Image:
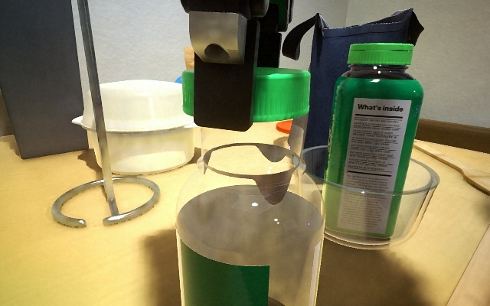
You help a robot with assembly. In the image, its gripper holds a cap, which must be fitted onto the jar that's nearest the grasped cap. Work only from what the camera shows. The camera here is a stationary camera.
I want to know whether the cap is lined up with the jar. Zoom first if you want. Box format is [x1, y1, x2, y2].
[150, 40, 400, 290]
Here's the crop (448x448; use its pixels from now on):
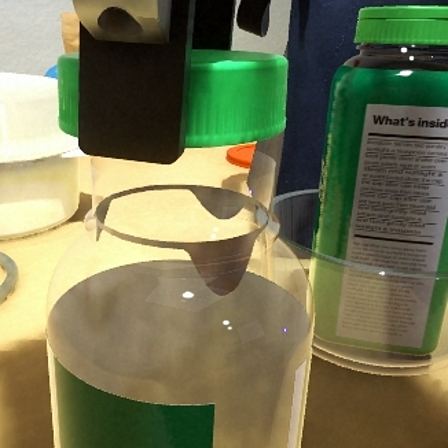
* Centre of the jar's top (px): (181,215)
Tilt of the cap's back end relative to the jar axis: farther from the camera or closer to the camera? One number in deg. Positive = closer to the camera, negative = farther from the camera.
1.1
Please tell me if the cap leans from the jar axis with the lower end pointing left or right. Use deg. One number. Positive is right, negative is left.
0.5
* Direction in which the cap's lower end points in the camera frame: [-0.01, 0.94, 0.34]
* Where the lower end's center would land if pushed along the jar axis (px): (170,216)
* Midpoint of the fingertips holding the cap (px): (166,143)
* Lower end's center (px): (172,122)
